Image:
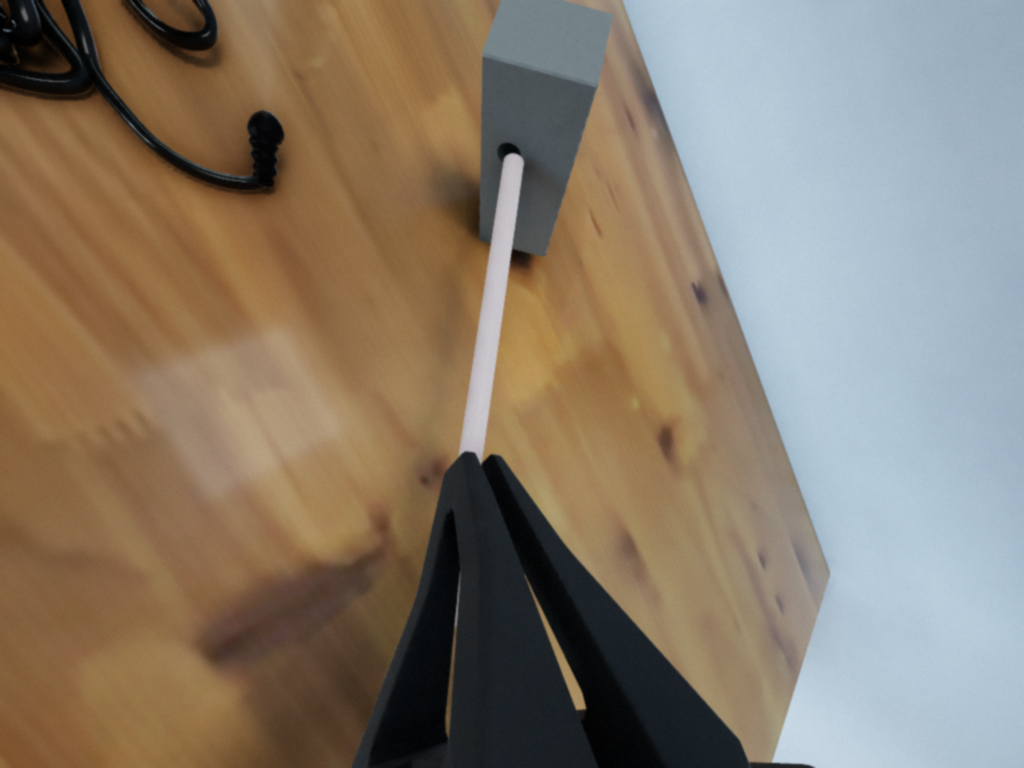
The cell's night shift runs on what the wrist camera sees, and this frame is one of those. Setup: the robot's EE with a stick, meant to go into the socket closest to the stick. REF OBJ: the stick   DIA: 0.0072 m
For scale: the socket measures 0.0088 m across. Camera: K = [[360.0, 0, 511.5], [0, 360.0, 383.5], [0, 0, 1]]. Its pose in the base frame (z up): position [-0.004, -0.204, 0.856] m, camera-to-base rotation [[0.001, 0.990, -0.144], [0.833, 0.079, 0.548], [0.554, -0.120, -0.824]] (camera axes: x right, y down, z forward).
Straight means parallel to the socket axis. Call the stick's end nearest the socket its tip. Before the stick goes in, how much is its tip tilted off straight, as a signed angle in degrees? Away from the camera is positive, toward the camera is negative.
-4.9°

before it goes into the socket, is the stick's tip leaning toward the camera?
yes

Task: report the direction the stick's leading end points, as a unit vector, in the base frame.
[-0.99, 0.13, 0.04]

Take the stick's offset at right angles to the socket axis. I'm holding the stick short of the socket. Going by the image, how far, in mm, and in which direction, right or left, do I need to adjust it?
2.3 mm, left

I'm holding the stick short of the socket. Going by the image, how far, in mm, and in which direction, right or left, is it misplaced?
2.3 mm, right

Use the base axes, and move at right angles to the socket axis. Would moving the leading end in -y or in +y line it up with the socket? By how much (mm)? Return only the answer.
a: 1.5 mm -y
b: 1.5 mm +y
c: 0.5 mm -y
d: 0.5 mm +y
a

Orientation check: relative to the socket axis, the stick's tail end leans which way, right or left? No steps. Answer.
right

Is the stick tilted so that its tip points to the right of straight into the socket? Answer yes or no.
no

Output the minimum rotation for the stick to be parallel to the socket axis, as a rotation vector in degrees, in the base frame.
[-1, -2, -8]

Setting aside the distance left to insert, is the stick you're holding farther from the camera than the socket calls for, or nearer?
Nearer

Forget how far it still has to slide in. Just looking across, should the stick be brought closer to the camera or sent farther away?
farther away

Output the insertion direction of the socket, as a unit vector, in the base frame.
[-0.97, 0.26, 0.00]
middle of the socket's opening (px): x=509, y=154
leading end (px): x=513, y=160
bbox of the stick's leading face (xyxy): [503, 152, 523, 168]
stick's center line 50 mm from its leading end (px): x=494, y=291
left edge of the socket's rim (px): x=497, y=149
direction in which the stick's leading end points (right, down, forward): [0.13, -0.98, 0.18]
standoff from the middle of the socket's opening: 3.6 mm
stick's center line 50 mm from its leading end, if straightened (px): x=480, y=280
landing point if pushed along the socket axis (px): x=516, y=153
